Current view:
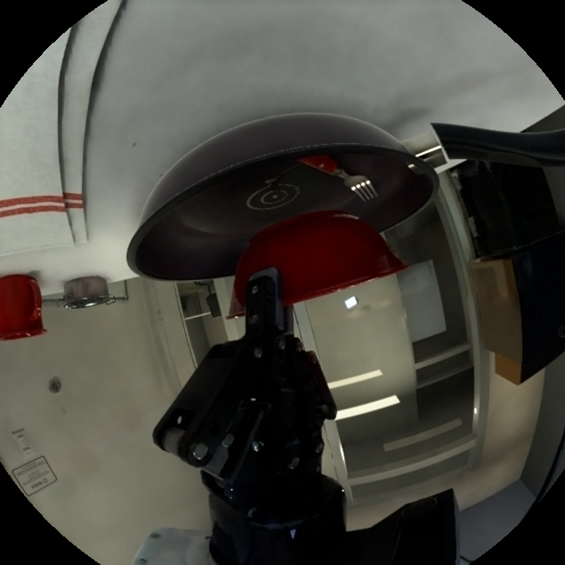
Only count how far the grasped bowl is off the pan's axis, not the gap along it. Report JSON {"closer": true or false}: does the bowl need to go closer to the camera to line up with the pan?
{"closer": false}

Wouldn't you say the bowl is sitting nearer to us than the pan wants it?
Yes

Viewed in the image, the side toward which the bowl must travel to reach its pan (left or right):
Left

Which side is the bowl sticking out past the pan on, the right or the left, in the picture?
right

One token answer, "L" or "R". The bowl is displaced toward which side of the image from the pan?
R
